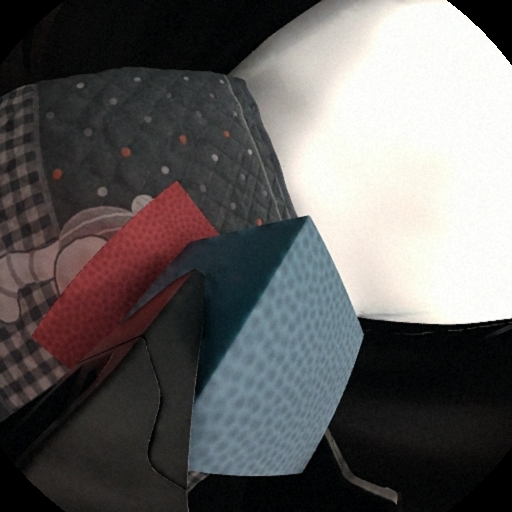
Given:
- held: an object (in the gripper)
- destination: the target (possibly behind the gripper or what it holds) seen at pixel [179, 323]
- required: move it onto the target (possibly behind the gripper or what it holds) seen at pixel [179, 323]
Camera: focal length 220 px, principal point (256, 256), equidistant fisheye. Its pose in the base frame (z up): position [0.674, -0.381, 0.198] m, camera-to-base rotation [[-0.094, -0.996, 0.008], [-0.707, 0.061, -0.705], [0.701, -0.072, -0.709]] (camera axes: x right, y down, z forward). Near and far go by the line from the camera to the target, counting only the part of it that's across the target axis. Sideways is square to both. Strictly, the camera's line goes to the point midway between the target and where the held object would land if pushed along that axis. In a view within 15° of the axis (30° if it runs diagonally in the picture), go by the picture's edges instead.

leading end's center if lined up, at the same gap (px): (188, 327)
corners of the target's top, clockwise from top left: (177, 179), (276, 304), (198, 435), (29, 338)
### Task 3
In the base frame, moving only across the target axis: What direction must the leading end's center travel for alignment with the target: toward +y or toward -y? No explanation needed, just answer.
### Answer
+y
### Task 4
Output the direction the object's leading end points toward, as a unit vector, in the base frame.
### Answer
[0.01, -0.01, -1.00]
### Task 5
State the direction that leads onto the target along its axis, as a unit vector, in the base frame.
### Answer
[0.00, 0.00, -1.00]
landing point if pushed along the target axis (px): (184, 330)
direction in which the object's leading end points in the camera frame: [-0.70, 0.06, 0.71]
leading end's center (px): (193, 334)
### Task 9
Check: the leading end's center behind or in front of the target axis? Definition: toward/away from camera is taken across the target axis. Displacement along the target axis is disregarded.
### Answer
behind
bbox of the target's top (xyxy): [29, 179, 276, 435]
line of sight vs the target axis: 27°
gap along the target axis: 0.89 cm
